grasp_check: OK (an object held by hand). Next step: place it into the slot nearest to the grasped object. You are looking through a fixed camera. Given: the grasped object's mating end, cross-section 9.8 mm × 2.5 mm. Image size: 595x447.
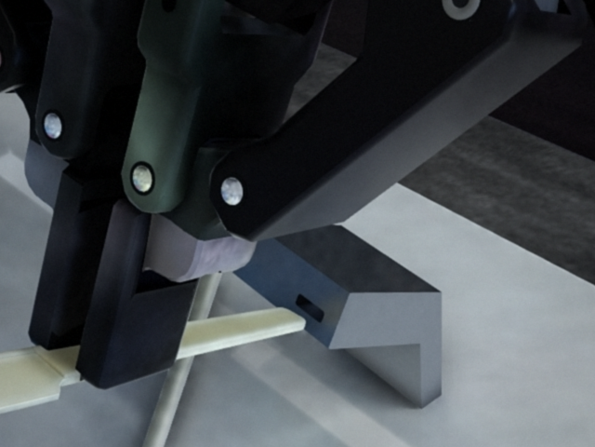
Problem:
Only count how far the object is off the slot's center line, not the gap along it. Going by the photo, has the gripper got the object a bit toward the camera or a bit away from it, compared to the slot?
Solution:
A bit away from the camera, 1.2 mm.
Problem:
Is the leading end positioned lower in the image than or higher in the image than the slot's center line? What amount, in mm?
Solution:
lower, 2.3 mm
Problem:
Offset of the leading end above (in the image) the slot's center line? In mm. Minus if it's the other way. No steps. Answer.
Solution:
-2.3
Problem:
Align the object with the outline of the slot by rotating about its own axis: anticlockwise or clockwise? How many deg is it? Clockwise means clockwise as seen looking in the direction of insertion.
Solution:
clockwise, 2°
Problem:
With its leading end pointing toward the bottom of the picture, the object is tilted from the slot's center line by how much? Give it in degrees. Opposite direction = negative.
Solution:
-5
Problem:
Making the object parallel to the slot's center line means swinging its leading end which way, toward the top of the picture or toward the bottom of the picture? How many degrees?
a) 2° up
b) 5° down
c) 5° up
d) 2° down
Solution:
b
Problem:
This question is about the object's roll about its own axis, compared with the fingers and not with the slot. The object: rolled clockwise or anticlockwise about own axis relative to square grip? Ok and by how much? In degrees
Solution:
anticlockwise, 2°
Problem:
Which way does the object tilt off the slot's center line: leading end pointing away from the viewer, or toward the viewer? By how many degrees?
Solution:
away, 11°
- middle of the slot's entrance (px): [309, 308]
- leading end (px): [295, 317]
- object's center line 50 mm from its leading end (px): [161, 343]
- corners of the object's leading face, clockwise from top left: [283, 305], [309, 320], [306, 329], [280, 314]
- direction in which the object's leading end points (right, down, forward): [0.55, -0.07, 0.83]
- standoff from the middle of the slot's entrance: 4.1 mm
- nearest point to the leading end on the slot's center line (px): [298, 308]
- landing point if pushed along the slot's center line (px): [306, 317]
